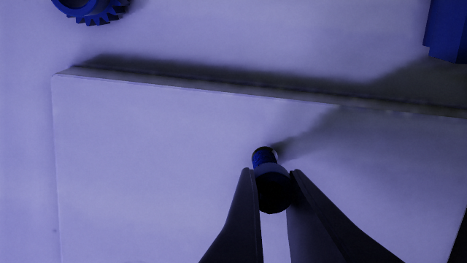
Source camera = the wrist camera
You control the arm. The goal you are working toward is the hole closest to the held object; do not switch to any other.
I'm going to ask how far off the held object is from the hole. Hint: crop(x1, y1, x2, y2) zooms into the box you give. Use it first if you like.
crop(200, 130, 300, 230)
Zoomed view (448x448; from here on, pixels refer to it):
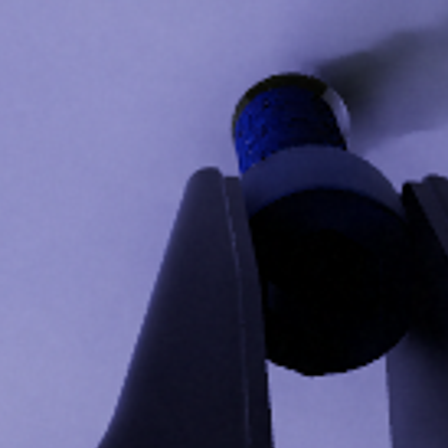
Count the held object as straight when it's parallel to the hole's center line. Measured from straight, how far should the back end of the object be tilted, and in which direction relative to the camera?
4.1°, away from the camera
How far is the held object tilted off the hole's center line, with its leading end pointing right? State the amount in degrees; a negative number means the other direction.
-2.0
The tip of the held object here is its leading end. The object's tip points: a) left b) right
a
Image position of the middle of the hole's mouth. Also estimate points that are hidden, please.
(290, 128)
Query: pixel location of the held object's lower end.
(286, 133)
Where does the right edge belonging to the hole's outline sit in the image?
(348, 121)
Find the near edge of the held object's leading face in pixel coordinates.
(280, 83)
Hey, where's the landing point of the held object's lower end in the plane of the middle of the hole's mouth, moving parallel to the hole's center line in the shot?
(285, 126)
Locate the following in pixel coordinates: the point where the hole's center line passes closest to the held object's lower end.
(291, 135)
